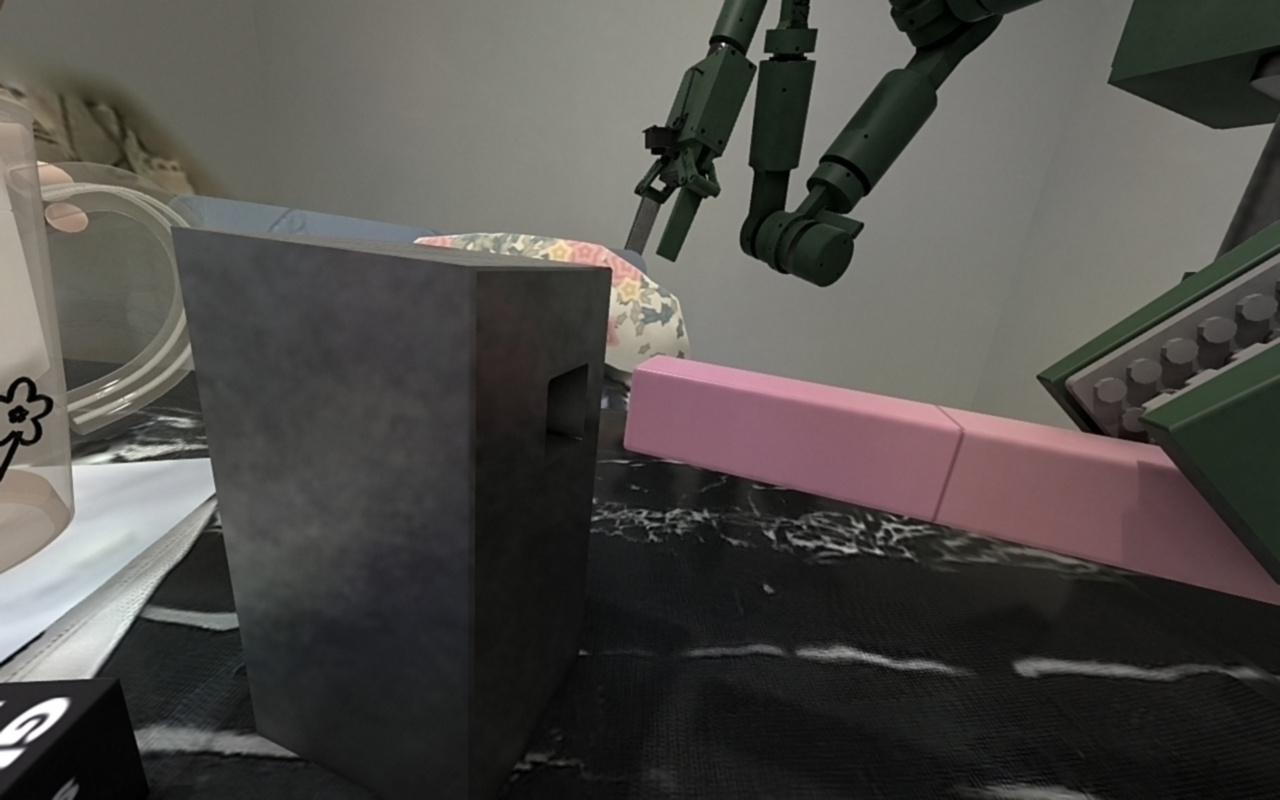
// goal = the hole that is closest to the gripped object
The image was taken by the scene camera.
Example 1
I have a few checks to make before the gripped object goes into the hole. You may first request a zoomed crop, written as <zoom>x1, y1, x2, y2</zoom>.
<zoom>490, 140, 1040, 690</zoom>
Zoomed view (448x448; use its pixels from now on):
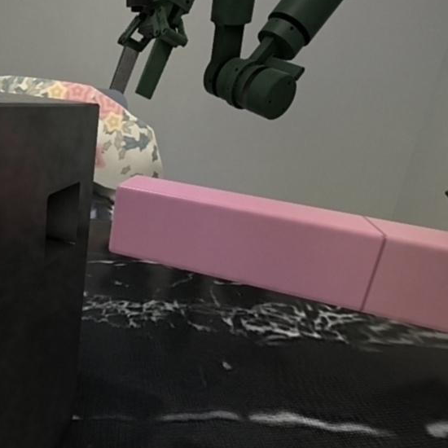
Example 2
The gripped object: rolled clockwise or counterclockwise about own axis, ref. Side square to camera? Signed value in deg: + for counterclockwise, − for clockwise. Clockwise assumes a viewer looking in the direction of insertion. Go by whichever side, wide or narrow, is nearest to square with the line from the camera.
16.3
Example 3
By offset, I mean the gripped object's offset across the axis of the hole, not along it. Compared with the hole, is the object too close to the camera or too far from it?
Too close
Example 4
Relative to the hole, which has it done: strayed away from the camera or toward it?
toward
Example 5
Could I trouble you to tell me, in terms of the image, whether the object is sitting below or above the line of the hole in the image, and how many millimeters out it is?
Above, 4.7 mm
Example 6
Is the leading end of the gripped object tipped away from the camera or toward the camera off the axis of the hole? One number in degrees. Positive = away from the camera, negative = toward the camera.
-0.9
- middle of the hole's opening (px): (63, 222)
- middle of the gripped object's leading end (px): (122, 210)
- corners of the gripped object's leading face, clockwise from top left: (115, 184), (135, 173), (127, 232), (107, 252)
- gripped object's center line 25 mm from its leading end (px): (253, 238)
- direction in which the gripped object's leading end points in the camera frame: [-0.95, -0.20, 0.25]
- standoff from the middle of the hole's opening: 12.1 mm
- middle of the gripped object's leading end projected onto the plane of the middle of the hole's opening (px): (66, 199)
